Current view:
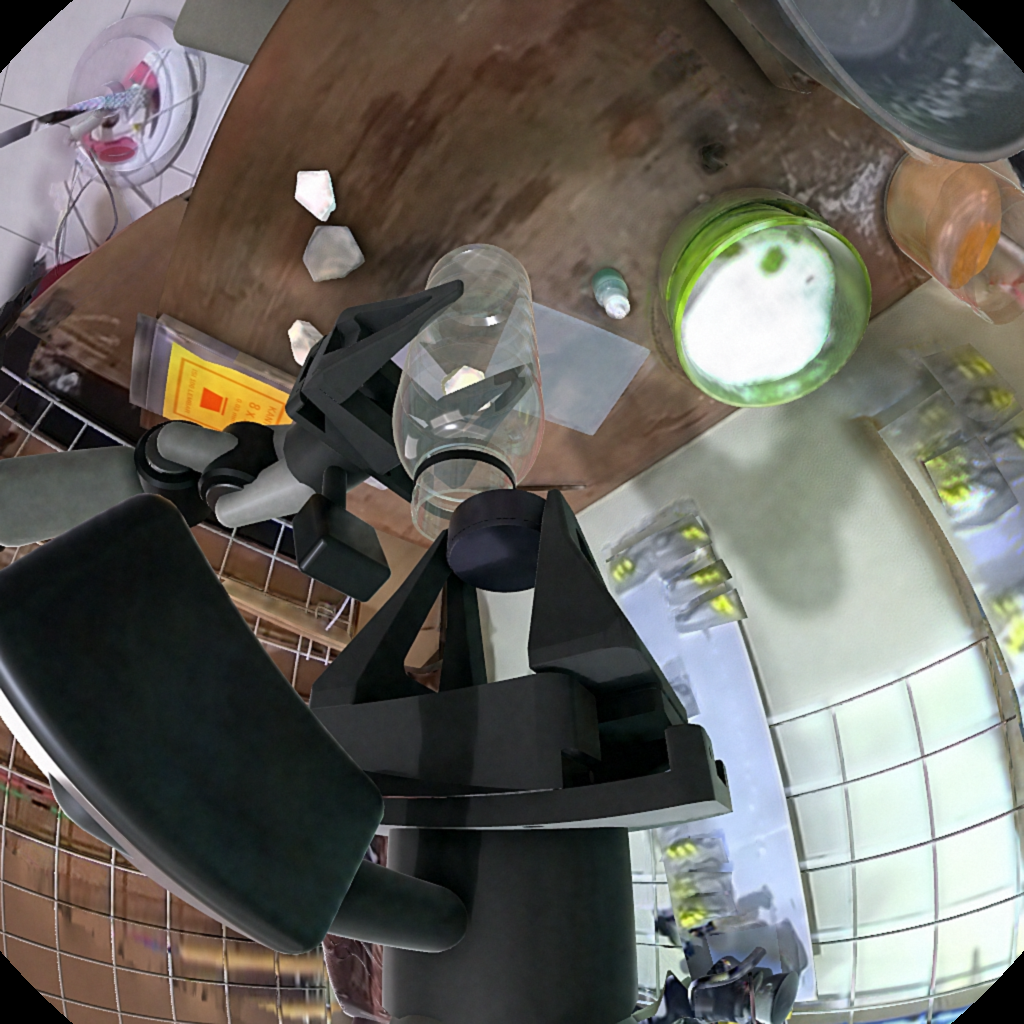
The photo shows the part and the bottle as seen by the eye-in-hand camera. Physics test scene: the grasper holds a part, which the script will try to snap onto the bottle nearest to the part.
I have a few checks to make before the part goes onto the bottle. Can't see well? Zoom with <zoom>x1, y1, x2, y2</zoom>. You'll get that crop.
<zoom>310, 320, 670, 680</zoom>
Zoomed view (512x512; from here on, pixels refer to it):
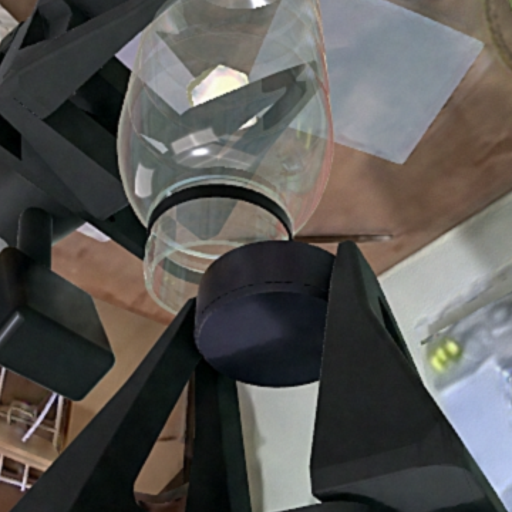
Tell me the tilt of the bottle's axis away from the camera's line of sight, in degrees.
55
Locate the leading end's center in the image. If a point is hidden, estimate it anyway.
(278, 297)
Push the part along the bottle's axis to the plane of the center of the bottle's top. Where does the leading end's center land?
(277, 276)
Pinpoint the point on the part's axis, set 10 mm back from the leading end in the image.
(278, 330)
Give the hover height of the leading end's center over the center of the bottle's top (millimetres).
6.2
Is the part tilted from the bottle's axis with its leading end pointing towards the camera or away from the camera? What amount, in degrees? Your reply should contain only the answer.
7° away
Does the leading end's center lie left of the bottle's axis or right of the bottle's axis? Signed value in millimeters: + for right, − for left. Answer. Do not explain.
15.1
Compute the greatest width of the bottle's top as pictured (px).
144
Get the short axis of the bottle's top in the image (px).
82
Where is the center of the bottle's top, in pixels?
(216, 286)
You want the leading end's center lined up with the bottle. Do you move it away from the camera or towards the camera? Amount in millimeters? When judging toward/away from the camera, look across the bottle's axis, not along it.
4.7 mm away
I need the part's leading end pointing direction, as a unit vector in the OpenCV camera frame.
[-0.02, -0.73, 0.68]
